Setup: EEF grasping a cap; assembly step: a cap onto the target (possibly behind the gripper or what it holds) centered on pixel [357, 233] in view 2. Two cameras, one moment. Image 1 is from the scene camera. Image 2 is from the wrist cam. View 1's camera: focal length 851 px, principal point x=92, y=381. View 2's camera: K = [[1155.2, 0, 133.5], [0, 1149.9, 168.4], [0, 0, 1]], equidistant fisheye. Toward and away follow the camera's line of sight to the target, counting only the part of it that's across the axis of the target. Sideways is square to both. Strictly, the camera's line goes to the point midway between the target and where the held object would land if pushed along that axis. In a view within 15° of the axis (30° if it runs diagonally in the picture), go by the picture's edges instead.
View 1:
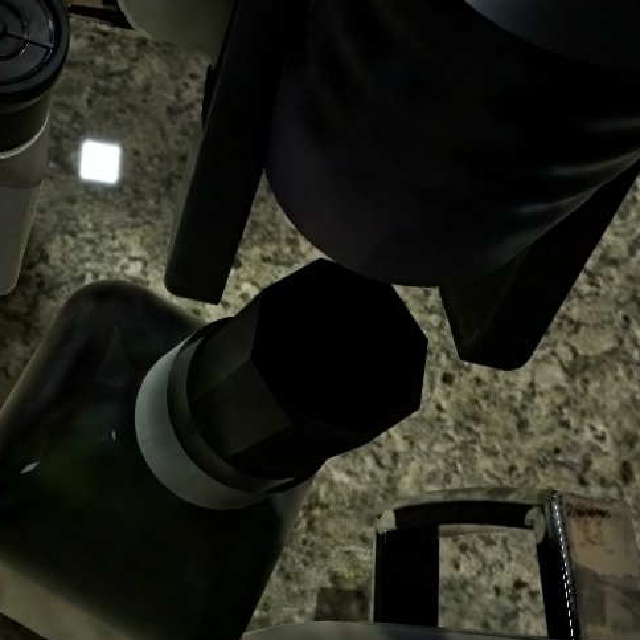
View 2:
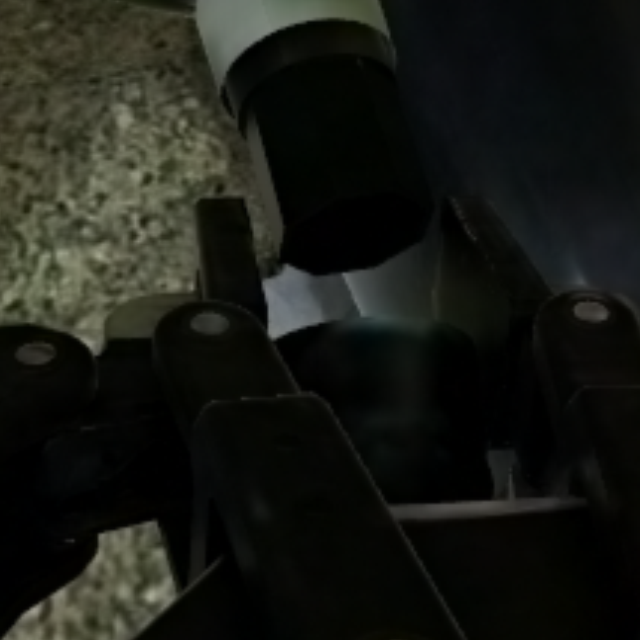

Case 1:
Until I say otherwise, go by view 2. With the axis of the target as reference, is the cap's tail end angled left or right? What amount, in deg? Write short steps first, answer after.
Leading end at x=361, y=365
10 mm back along its center line: x=367, y=435
If it were straight, that would be at x=379, y=433
The difference has a component of 12.0 px left
At about 7.73 px/mm, that's 12.0 / 7.73 = 1.6 mm
Its tail end leans asin(1.6 / 10) = 9° that way, so its leading end points right
Answer: Left, 9 degrees
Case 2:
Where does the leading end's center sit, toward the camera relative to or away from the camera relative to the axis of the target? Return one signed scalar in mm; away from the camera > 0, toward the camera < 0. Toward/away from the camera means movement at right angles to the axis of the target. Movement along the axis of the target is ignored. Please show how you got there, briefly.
View 2: leading end at x=361, y=365, target at x=357, y=233
View 1: leading end at x=407, y=150, target at x=342, y=348
Let g be the gap along the axis, d the offset away from view 2's camera, and s the offset to the right in view 2
s ≈ -4.5 mm
In view 2 it looks 17.1 mm out along the axis: 0.88 g + 0.48 d + 0.01 s = 17.1
In view 1 it looks -13.9 mm across the axis (down is positive): 0.87 d + 0.5 s = -13.9
Solving: g = 26.8 mm, d = -13.4 mm
Answer: -13.4
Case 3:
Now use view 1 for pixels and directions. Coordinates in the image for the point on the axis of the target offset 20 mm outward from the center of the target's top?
x=427, y=295
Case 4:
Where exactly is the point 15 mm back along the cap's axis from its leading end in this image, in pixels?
x=473, y=59
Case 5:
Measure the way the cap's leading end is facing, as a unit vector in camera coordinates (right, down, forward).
[-0.03, 0.27, 0.96]
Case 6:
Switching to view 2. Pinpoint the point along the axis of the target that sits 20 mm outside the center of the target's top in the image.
x=390, y=348
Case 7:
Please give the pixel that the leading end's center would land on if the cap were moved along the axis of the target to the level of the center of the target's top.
x=315, y=198
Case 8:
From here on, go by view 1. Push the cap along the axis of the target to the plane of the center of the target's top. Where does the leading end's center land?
x=299, y=252
